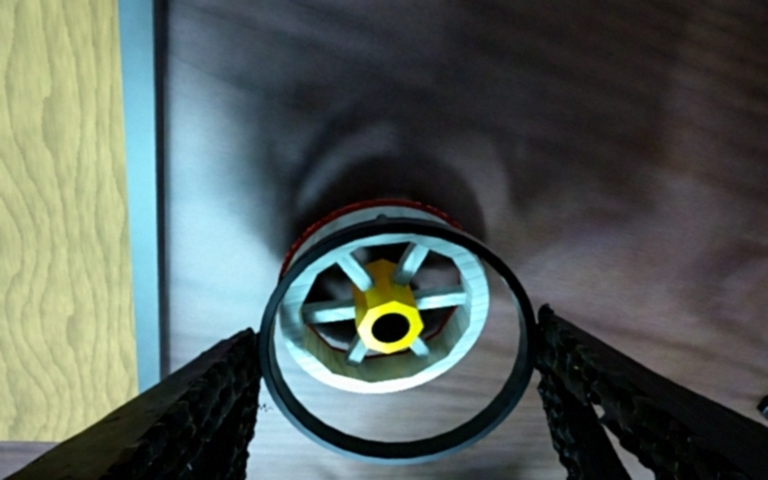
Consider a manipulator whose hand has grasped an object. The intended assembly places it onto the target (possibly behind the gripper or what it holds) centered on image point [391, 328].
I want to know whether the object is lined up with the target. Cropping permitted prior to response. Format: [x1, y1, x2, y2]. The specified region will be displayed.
[210, 70, 620, 480]
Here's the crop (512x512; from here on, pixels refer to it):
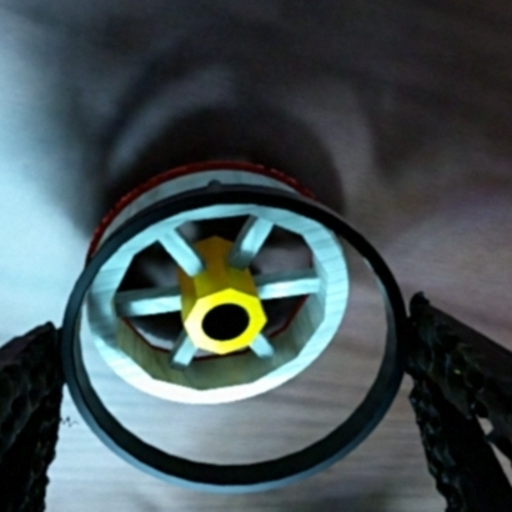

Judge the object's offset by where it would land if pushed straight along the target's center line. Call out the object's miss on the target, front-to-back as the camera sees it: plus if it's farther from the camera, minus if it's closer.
-2.1 mm

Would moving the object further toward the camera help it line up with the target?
No

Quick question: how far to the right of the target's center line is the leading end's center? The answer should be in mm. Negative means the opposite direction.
0.7

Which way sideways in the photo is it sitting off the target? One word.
right

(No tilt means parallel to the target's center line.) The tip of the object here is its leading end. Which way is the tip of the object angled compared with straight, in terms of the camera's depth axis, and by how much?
Away from the camera, 11°

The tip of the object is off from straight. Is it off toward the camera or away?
away
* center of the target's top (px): x=226, y=323
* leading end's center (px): x=234, y=343
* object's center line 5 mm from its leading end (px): x=235, y=356
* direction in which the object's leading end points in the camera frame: [-0.02, -0.30, 0.95]
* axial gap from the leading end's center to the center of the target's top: 9.2 mm
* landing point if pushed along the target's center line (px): x=227, y=315
